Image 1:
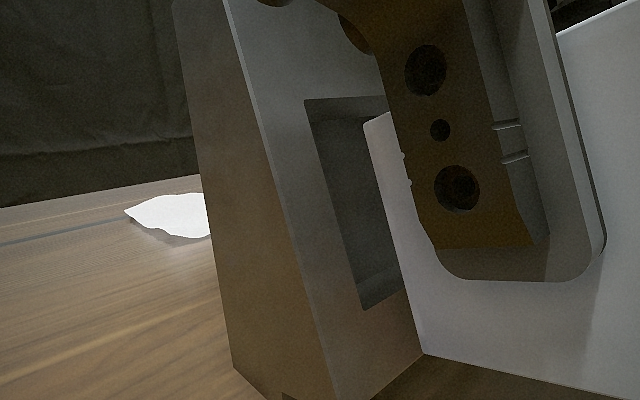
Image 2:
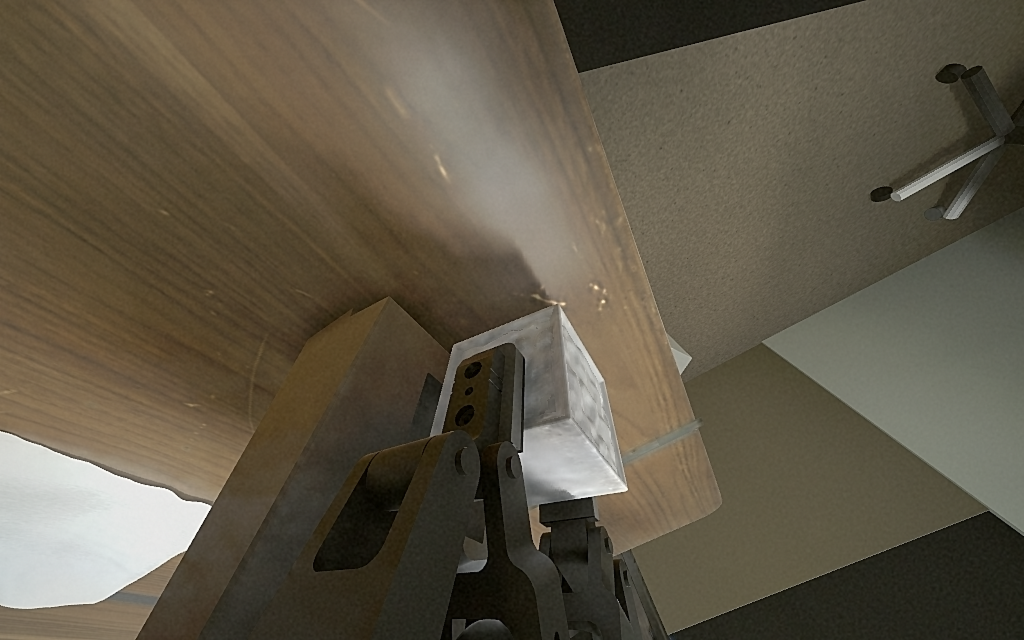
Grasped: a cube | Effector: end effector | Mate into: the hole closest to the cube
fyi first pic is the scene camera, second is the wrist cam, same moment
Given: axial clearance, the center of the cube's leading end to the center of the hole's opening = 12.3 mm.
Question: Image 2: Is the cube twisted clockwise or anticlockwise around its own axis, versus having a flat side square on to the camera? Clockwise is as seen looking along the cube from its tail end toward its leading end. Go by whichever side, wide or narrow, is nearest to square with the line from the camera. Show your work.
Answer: Across its leading end, its midline runs from [469, 486] to [485, 378]
Square to the camera, that would run from [491, 487] to [466, 368]
So it's rolled about 36° clockwise
Answer: Clockwise
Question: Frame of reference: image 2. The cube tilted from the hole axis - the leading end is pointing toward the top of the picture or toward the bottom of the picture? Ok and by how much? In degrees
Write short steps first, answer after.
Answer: Leading end at [478, 424]
50 mm back along its center line: [588, 395]
If it were straight, that would be at [587, 395]
The difference has a component of 0.2 px toward the top of the picture
At about 2.77 px/mm, that's 0.2 / 2.77 = 0.1 mm
Its tail end leans asin(0.1 / 50) = 0° that way
Answer: 0°
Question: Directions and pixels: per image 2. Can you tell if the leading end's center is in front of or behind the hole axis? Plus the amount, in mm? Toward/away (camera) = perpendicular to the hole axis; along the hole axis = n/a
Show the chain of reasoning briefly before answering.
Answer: Image 2: leading end at [478, 424], hole at [454, 455]
Image 1: leading end at [457, 210], hole at [404, 183]
Let g be the gap along the axis, d the offset away from image 2's camera, and s the offset downward in image 2
s ≈ -9.9 mm
In image 2 it looks 11.7 mm out along the axis: 0.78 g + 0.62 d + 0.03 s = 11.7
In image 1 it looks 11.1 mm out along the axis: 0.79 g - 0.51 d - 0.35 s = 11.1
Solving: g = 12.2 mm, d = 4.0 mm
Answer: Behind, 4.0 mm
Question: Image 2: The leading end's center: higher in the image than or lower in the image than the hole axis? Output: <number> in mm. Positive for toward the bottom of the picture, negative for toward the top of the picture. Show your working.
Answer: Leading end at [478, 424], hole at [454, 455]
Gap along the axis ≈ 12.3 mm
Pushed straight in, it lands at [456, 430]
Its miss has a component of 23.8 px toward the top of the picture
Scale that way ≈ 2.41 px/mm
Offset = 23.8 / 2.41 = 9.9 mm
Answer: -9.9
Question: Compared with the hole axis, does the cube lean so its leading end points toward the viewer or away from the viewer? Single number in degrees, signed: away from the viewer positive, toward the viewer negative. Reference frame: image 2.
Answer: -1
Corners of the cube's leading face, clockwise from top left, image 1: [358, 124], [482, 110], [526, 271], [421, 354]
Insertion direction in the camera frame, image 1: [-0.60, 0.17, 0.78]
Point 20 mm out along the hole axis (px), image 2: [493, 446]
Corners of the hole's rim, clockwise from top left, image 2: [427, 371], [495, 429], [483, 544], [386, 500]
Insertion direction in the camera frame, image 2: [-0.86, 0.34, 0.38]
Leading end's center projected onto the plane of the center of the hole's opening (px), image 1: [418, 217]
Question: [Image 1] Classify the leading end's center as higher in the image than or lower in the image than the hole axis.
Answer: Lower
